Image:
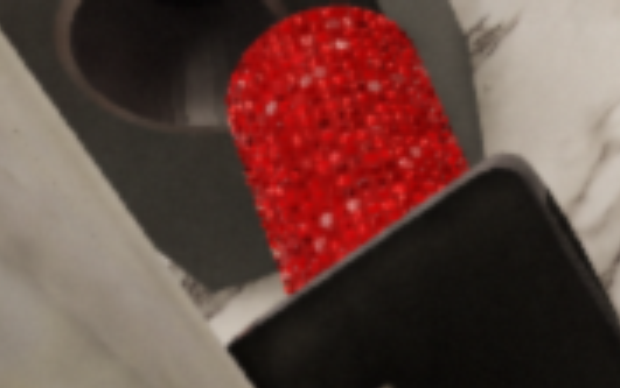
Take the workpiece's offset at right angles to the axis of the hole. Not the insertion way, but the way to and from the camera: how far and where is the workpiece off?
5.3 mm too close to the camera
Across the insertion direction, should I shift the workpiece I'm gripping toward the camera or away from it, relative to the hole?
I should shift it away from the camera.
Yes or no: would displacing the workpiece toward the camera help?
No
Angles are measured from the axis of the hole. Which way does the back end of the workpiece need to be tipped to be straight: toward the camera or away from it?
The back end needs to be tipped away from the camera.
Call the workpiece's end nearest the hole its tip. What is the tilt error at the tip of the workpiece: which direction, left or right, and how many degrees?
Left, 12°
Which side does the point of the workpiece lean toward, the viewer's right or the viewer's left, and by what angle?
The viewer's left, 12°
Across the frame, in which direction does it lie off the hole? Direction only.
right
